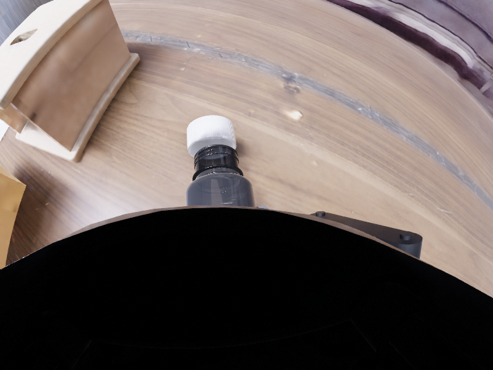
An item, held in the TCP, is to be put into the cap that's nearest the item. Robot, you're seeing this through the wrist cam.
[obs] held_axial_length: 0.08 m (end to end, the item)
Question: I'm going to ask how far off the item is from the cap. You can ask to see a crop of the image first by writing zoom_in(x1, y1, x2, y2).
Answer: zoom_in(170, 120, 280, 230)
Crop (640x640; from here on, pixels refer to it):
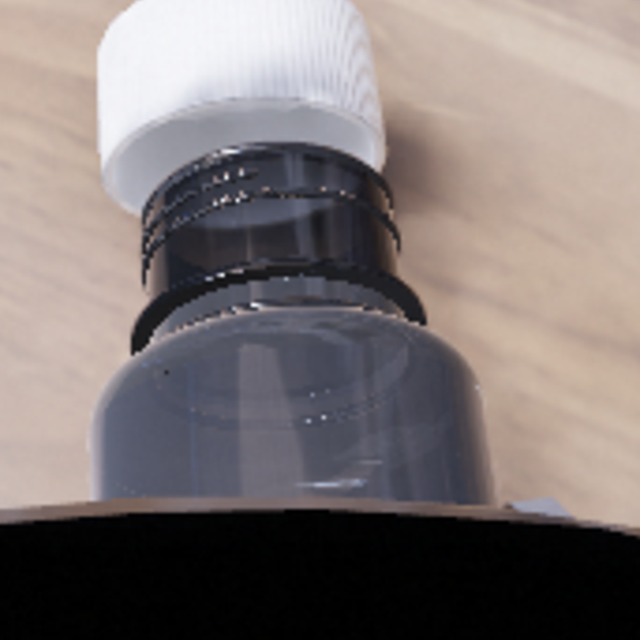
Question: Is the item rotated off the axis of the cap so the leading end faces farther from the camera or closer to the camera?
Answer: farther
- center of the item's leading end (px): (267, 213)
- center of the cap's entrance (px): (244, 169)
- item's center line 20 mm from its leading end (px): (280, 351)
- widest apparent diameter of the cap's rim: 261 px
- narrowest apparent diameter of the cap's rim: 120 px
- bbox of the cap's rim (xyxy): [113, 101, 373, 226]
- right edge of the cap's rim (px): (376, 156)
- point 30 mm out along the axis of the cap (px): (267, 391)
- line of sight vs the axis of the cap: 62 deg
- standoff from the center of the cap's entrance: 5.6 mm
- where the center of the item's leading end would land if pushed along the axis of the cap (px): (263, 175)
